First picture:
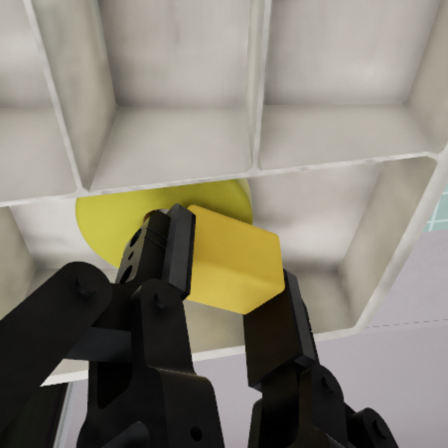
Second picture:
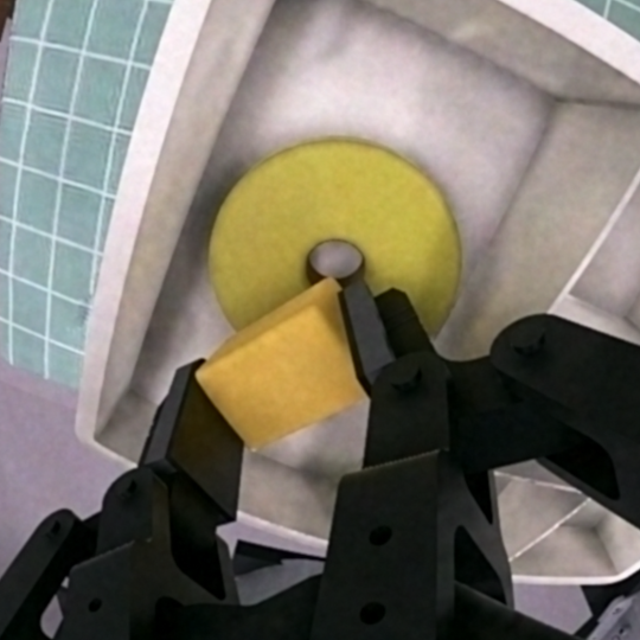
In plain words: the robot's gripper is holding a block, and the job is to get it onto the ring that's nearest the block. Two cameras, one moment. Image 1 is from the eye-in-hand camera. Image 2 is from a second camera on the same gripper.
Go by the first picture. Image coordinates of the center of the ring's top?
(163,228)
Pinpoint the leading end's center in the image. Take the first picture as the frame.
(220,235)
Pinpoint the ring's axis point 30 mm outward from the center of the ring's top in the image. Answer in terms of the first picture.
(154,295)
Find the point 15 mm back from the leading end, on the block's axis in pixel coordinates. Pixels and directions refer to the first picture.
(220,271)
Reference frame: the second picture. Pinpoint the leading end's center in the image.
(302,345)
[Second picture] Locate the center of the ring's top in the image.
(335,272)
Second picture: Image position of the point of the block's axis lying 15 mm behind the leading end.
(287,371)
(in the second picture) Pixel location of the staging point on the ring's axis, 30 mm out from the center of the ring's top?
(333,327)
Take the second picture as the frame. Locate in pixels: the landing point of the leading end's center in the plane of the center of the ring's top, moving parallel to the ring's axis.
(303,338)
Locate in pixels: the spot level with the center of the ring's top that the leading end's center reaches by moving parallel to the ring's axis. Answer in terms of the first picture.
(219,227)
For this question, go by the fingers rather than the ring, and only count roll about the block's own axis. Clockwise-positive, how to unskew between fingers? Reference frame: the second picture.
+7°
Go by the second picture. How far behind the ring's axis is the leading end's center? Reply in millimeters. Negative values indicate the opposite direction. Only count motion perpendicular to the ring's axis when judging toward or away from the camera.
19.6
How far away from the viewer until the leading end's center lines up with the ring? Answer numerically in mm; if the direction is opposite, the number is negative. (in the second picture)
-19.6
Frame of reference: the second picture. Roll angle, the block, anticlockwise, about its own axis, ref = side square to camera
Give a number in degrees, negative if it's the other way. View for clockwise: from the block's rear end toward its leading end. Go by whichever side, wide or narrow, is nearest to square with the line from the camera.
-28
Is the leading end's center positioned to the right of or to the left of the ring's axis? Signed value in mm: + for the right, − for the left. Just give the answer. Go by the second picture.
-6.3
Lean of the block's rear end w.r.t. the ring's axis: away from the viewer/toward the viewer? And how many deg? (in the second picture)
3 degrees toward
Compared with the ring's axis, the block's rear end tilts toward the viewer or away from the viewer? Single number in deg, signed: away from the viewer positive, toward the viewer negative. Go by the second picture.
-3
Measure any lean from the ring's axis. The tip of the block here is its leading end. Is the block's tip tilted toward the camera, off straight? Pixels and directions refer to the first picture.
Yes.
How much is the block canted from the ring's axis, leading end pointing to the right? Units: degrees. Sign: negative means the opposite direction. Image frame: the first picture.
-1
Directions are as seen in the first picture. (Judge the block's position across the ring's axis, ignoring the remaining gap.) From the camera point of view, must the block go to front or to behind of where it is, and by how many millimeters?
To behind, 2.0 mm
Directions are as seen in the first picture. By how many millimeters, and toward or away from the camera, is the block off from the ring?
2.0 mm toward the camera.
